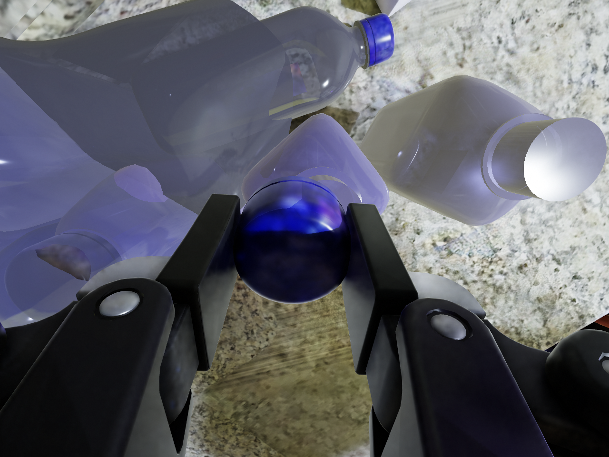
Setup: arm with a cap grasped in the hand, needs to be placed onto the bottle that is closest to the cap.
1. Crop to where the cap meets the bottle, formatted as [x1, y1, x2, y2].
[140, 140, 360, 360]
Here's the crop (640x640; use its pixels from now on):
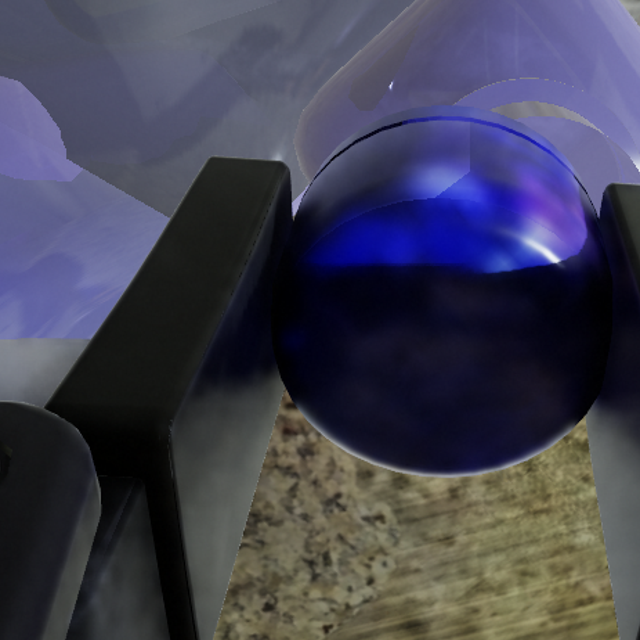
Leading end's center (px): [448, 248]
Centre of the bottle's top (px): [539, 232]
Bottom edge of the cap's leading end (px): [450, 370]
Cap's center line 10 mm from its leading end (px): [445, 300]
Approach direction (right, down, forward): [-0.02, -0.27, 0.96]
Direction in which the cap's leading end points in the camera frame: [-0.01, -0.49, 0.87]

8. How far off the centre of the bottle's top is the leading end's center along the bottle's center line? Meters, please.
Unclear when looking along the axis: probably 0.0040 to 0.0150 m. A look from the side would help.
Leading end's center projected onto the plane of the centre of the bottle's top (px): [449, 227]

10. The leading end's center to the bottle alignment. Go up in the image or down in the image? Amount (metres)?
0.0005 m down

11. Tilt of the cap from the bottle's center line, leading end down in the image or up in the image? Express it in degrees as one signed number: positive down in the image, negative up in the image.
-14

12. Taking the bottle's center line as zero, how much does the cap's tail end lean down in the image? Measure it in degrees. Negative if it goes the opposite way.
14

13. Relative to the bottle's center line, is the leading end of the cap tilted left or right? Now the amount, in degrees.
0°
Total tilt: 14°
